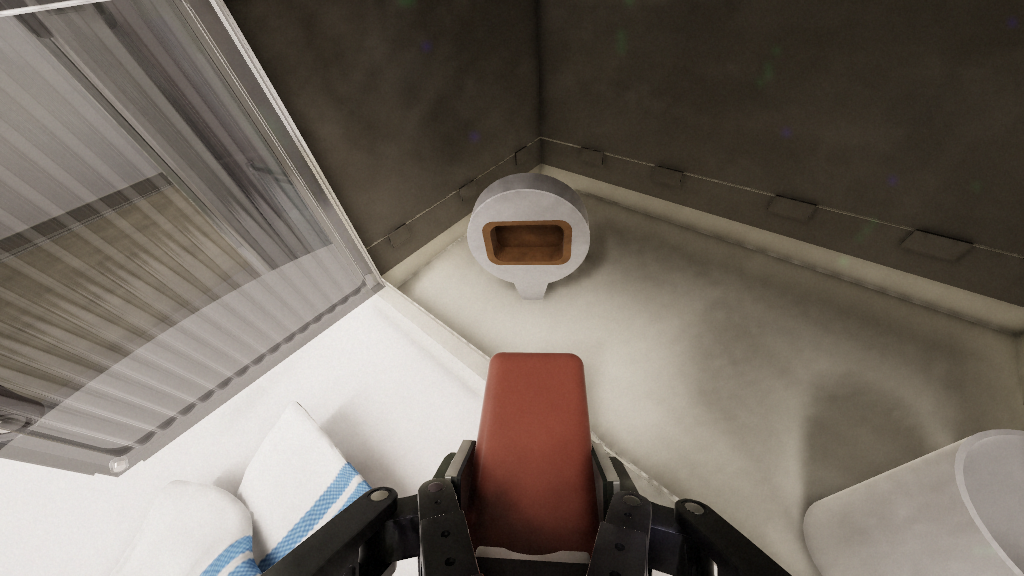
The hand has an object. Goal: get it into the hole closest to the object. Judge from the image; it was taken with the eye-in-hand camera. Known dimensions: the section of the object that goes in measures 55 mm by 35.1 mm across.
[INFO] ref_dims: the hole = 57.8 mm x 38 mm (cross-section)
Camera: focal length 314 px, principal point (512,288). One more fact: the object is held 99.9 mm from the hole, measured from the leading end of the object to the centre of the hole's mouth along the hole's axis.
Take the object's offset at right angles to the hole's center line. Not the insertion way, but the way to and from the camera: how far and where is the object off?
9.9 mm too far from the camera
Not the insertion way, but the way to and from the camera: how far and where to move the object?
9.9 mm closer to the camera
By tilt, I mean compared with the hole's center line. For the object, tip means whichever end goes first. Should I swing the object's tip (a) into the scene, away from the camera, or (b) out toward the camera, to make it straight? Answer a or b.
b
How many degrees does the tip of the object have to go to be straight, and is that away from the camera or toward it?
6°, toward the camera
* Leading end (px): (536,364)
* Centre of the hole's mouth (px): (527,244)
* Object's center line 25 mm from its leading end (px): (535,402)
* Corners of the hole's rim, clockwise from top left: (488,225), (564,224), (563,261), (495,261)
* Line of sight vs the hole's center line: 41 degrees
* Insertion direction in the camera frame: [0.10, -0.74, 0.66]
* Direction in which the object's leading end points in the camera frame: [0.08, -0.68, 0.73]
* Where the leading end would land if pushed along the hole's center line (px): (542,254)
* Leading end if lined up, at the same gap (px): (515,354)
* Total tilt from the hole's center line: 6 degrees
